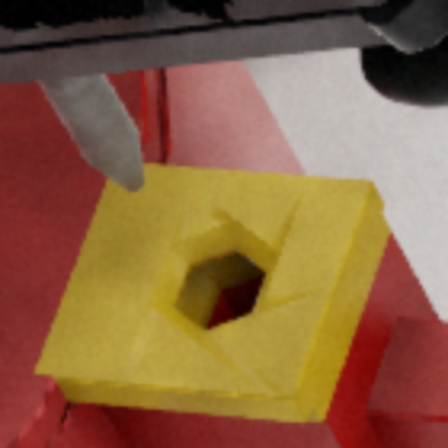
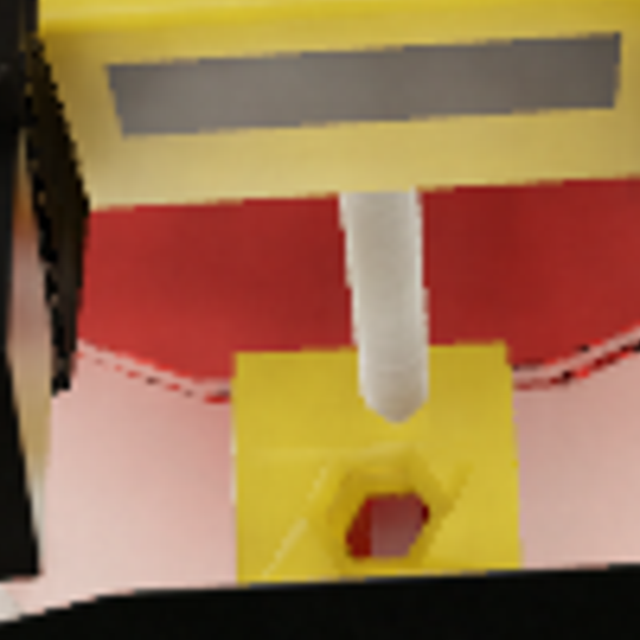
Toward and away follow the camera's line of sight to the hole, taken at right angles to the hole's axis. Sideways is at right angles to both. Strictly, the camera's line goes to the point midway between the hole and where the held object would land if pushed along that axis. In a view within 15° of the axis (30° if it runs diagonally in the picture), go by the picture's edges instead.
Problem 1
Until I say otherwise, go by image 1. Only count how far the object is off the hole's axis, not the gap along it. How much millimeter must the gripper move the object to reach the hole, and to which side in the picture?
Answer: 1.3 mm to the right
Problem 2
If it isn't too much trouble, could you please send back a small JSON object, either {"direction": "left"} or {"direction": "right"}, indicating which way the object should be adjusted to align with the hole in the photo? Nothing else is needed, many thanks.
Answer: {"direction": "right"}
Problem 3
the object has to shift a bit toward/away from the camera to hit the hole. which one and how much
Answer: toward, 3.5 mm
